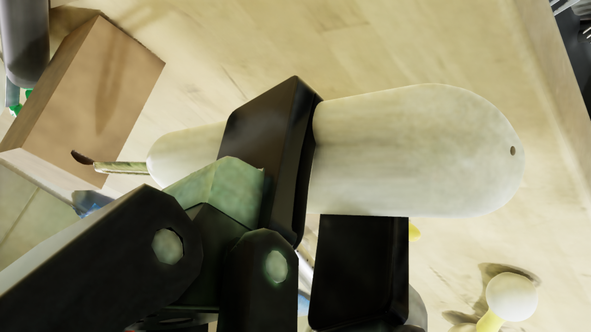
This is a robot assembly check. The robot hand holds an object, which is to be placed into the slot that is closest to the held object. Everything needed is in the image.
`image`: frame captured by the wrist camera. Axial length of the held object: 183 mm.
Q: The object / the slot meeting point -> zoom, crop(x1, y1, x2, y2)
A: crop(30, 120, 130, 220)
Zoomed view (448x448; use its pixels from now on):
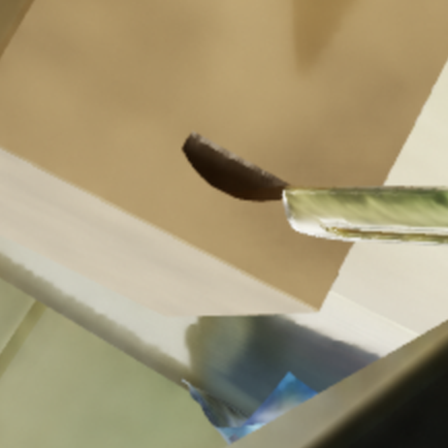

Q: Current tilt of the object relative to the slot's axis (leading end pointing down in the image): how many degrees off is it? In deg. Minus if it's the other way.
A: -0.7

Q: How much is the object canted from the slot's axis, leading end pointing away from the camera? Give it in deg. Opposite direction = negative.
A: 0.4

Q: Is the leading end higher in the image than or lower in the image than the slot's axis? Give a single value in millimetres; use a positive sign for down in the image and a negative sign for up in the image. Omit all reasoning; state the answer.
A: 5.7

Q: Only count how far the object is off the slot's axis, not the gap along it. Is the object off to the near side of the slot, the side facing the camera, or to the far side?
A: far
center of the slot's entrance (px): (232, 175)
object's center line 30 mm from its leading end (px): (432, 218)
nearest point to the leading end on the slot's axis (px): (265, 170)
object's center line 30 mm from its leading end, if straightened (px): (433, 213)
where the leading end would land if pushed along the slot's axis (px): (265, 230)
